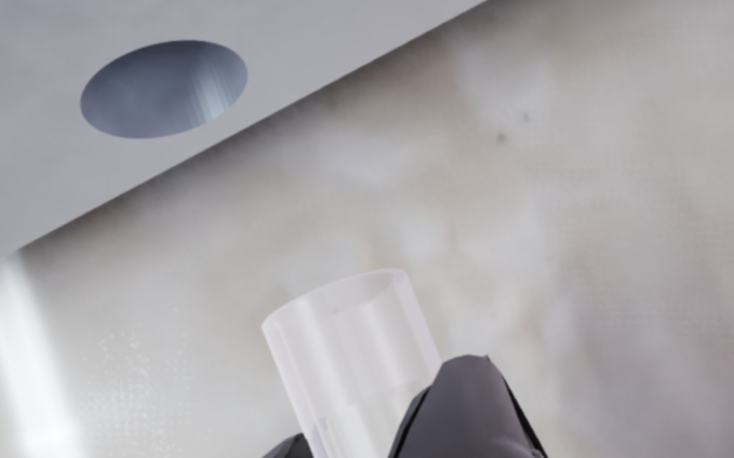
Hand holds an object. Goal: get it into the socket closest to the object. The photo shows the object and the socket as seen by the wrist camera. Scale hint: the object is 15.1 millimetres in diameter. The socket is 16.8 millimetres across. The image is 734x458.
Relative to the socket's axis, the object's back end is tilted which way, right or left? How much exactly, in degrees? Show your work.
Leading end at [334, 300]
10 mm back along its center line: [371, 394]
If it were straight, that would be at [368, 394]
The difference has a component of 2.7 px right
At about 10.4 px/mm, that's 2.7 / 10.4 = 0.3 mm
Its back end leans asin(0.3 / 10) = 2° that way, so its leading end points left
So: Right, 2 degrees

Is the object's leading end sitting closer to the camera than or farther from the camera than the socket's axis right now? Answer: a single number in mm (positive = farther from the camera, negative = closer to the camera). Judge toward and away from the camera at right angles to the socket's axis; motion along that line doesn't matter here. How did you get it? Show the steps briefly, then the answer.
Leading end at [334, 300], socket at [166, 92]
Gap along the axis ≈ 25.3 mm
Pushed straight in, it lands at [255, 83]
Its miss has a component of 16.5 px farther from the camera
Scale that way ≈ 5.27 px/mm
Offset = 16.5 / 5.27 = 3.1 mm
So: 3.1

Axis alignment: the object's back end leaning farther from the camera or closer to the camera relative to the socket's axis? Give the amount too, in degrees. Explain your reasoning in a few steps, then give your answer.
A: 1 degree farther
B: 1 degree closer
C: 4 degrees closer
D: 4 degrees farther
Leading end at [334, 300]
10 mm back along its center line: [371, 394]
If it were straight, that would be at [368, 394]
The difference has a component of 1.3 px farther from the camera
At about 1.91 px/mm, that's 1.3 / 1.91 = 0.7 mm
Its back end leans asin(0.7 / 10) = 4° that way, so its leading end points closer to the camera
So: D

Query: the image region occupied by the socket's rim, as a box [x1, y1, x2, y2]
[80, 40, 247, 138]

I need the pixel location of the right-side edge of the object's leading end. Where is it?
[405, 273]

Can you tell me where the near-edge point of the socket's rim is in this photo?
[145, 46]
